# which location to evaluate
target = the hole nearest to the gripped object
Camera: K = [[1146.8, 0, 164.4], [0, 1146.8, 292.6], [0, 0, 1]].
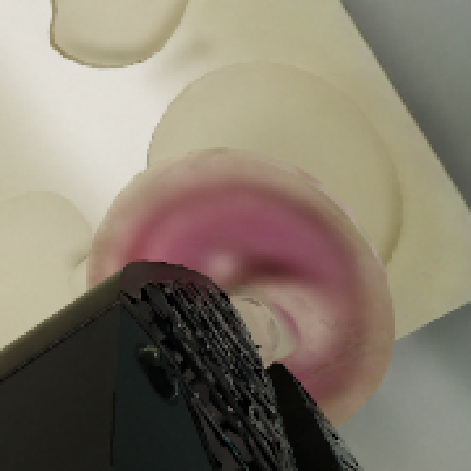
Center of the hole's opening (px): (273, 197)
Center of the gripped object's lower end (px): (244, 296)
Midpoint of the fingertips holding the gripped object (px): (220, 344)
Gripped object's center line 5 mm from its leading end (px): (241, 312)
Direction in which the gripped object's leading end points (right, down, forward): [0.15, -0.44, 0.89]
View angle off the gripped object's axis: 27°
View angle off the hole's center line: 17°
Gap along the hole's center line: 35.2 mm
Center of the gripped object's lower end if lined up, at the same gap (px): (252, 272)
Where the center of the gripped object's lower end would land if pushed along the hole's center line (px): (266, 217)

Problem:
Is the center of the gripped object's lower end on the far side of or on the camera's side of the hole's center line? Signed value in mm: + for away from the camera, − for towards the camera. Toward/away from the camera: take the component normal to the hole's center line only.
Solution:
3.7

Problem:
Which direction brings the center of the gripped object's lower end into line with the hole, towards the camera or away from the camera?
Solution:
Towards

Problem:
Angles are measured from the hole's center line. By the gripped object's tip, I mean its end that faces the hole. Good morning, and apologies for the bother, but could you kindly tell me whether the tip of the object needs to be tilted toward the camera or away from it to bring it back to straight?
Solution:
Away

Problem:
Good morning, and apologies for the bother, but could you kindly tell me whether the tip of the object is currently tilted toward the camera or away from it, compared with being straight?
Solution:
Toward
